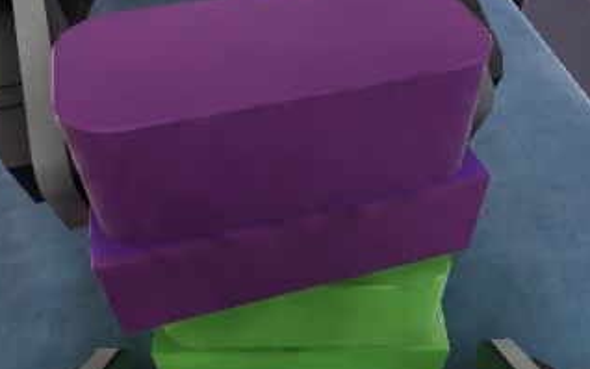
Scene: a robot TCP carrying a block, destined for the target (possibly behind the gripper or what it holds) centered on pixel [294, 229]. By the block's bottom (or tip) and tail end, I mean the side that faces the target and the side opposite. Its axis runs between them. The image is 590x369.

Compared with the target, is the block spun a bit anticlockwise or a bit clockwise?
anticlockwise
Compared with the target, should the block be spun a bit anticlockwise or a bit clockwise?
clockwise
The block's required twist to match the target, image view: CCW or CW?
CW
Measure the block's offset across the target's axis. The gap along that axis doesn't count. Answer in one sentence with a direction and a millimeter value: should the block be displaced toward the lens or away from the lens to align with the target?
It should be displaced 2 mm away from the lens.
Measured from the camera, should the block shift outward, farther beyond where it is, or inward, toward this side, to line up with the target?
Outward
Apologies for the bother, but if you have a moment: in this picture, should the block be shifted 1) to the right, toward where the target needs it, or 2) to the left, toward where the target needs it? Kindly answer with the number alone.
1
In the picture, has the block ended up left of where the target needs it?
Yes
